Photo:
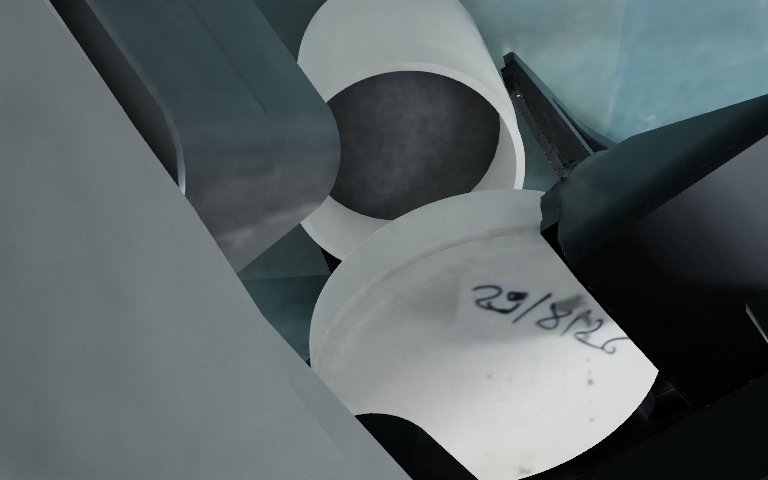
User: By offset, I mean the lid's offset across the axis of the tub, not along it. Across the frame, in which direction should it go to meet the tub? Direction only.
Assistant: left

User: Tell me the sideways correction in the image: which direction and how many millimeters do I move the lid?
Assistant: Left, 8.7 mm

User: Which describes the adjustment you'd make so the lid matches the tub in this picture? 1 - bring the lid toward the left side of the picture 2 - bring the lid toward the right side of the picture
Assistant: 1

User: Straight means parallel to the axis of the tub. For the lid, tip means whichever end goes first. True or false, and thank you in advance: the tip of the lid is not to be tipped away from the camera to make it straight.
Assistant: False

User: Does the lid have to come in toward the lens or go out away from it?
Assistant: in

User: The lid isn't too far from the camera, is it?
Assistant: Yes, it is.

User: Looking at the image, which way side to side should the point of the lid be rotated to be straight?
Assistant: Right
